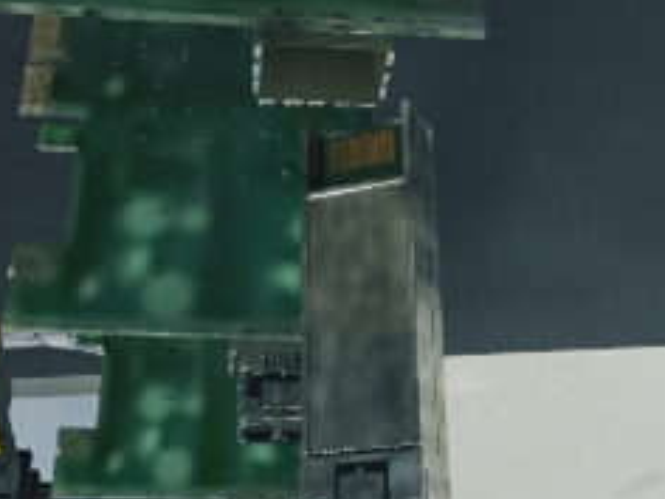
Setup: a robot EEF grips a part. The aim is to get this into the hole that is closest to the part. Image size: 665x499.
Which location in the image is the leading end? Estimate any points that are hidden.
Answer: (366, 120)
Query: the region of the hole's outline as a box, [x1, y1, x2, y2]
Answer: [257, 42, 389, 105]
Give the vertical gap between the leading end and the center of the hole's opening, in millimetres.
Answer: 1.3 mm
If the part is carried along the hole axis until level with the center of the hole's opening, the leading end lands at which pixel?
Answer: (365, 111)
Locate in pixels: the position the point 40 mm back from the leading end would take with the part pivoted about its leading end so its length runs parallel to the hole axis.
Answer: (381, 440)
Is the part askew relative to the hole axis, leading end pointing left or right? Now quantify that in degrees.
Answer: right, 1 degree
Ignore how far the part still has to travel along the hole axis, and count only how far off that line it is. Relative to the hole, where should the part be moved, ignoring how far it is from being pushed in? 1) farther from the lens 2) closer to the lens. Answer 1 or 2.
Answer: 2
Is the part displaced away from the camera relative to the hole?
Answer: Yes
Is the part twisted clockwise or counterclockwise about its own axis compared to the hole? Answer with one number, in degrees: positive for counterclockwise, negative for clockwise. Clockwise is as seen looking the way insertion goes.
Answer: 30
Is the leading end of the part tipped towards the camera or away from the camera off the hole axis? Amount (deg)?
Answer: towards, 11 degrees
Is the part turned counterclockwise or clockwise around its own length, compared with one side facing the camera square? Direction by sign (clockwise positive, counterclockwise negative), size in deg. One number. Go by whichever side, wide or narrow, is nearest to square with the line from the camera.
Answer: -21
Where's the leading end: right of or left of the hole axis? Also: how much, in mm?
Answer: right, 5.0 mm
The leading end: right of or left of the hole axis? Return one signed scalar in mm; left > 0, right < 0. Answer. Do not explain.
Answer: -5.0
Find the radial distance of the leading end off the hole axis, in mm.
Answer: 8.6 mm
